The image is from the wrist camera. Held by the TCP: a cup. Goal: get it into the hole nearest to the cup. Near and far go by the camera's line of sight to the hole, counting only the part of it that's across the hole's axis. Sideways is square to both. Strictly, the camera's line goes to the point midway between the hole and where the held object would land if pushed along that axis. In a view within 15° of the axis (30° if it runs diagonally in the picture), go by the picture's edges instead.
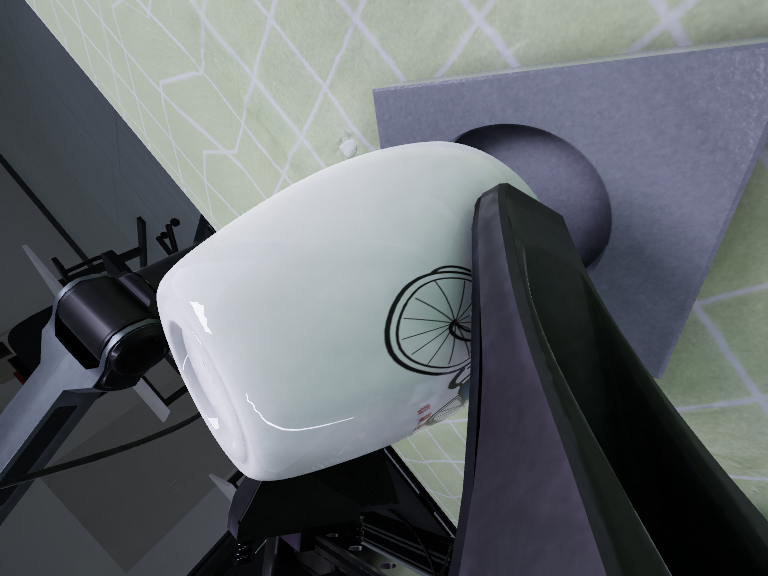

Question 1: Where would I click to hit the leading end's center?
[438, 264]
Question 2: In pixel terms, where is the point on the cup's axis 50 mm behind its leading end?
[312, 327]
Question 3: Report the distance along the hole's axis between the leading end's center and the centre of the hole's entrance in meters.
0.044 m
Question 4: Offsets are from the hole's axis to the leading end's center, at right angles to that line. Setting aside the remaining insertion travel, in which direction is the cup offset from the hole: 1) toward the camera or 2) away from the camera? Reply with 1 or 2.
1
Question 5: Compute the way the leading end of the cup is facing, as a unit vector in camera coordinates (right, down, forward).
[0.69, -0.34, 0.64]
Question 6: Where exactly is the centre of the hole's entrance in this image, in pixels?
[498, 223]
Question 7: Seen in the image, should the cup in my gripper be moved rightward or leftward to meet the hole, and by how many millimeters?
Rightward, 5 mm
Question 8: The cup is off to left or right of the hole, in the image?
Left
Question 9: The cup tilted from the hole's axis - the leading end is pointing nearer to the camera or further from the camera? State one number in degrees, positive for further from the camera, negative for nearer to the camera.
3
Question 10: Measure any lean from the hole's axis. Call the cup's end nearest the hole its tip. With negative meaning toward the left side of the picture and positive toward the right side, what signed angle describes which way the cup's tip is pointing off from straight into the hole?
+11°
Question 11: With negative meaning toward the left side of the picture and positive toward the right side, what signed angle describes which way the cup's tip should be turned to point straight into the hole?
-11°
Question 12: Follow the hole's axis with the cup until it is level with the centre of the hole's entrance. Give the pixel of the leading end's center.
[490, 214]
